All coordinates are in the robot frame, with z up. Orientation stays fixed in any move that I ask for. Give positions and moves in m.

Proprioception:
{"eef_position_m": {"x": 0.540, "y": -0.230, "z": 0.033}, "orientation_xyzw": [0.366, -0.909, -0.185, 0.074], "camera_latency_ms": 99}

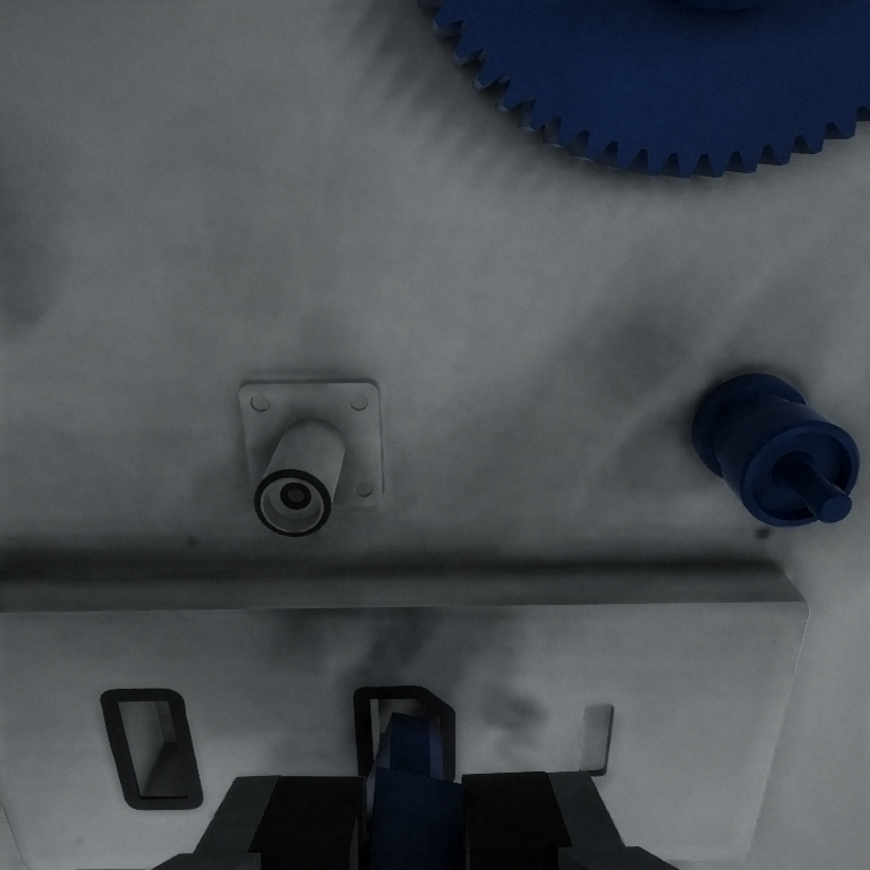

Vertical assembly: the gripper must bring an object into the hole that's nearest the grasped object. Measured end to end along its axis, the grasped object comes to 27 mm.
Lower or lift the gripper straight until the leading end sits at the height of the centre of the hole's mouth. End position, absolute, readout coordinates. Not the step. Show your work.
Now at {"x": 0.540, "y": -0.230, "z": 0.033}
Move by {"x": 0.000, "y": 0.000, "z": -0.002}
x: 0.540 + 0.000 = 0.540
y: -0.230 + 0.000 = -0.230
z: 0.033 - 0.002 = 0.031
=> {"x": 0.540, "y": -0.230, "z": 0.031}
